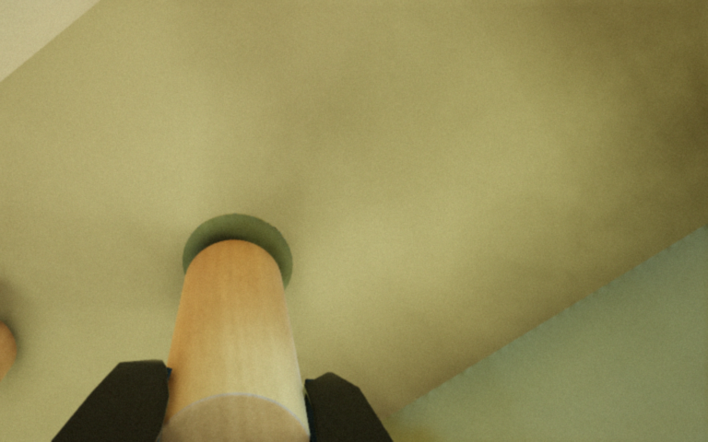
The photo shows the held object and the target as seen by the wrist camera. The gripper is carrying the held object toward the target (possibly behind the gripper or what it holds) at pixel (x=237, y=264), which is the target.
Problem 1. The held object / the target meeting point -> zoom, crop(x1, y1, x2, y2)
crop(50, 92, 400, 442)
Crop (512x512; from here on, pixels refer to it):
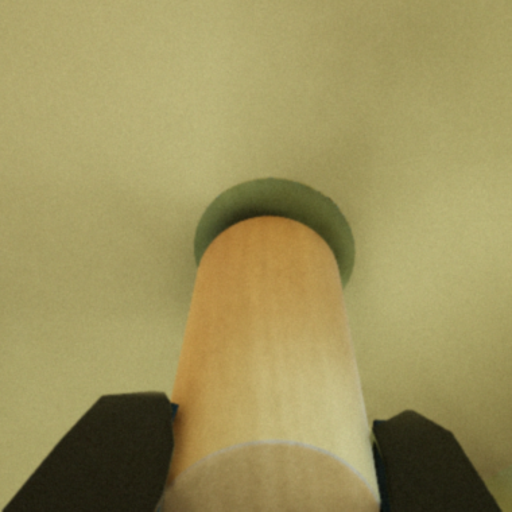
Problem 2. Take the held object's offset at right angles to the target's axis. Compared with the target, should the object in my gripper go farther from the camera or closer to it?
It should go closer to the camera.
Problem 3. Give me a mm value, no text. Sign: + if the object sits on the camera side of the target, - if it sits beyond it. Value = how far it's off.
-4
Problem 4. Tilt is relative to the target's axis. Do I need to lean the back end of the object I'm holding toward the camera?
No.
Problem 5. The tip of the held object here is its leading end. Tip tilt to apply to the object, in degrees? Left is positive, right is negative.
-5°
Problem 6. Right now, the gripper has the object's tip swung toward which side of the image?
Left
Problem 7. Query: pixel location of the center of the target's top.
(274, 252)
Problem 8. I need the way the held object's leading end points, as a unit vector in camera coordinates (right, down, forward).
[-0.17, -0.27, 0.95]
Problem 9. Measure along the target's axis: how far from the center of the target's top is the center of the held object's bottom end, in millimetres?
7 mm
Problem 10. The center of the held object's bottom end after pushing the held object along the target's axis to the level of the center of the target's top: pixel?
(272, 267)
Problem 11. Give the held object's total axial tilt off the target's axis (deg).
10 deg
